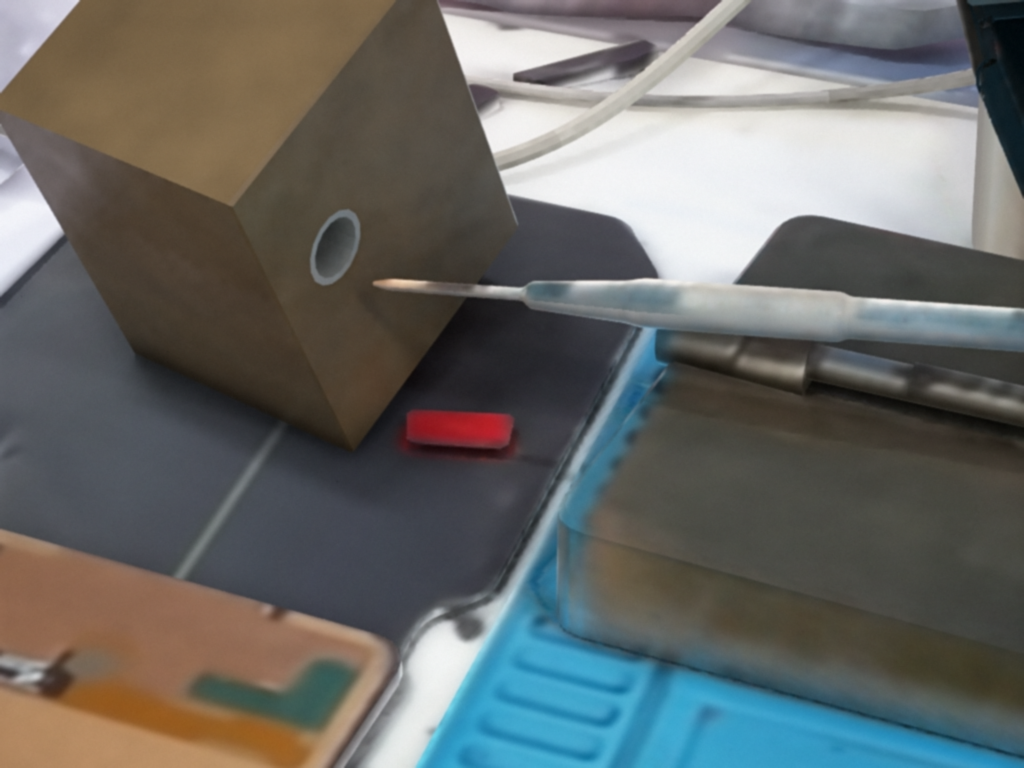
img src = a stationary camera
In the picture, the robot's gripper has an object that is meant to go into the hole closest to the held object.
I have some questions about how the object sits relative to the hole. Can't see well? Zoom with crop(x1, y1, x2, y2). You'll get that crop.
crop(270, 140, 570, 440)
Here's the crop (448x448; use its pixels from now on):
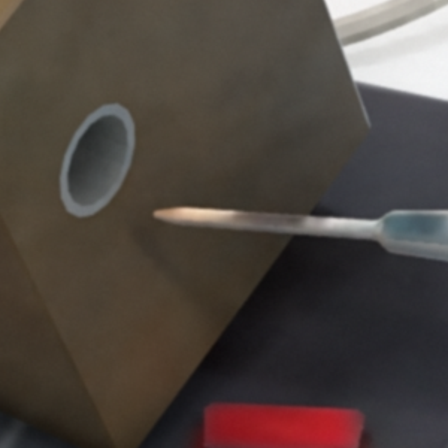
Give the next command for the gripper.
Swing the object's rear end 17° toward the bottom of the picture and 9° to the near side, pivoting on its leading end. Shift the object 2.8 mm toward the top of the picture and 7.2 mm to the near side. Then slide it straight in.
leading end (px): (154, 214)
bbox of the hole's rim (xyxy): [67, 114, 127, 206]
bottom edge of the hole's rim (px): (79, 205)
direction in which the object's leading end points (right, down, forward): [-0.95, -0.08, 0.31]
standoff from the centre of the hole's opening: 4.0 mm
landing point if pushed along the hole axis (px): (122, 201)
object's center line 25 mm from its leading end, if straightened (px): (358, 300)
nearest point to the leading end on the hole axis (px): (129, 173)
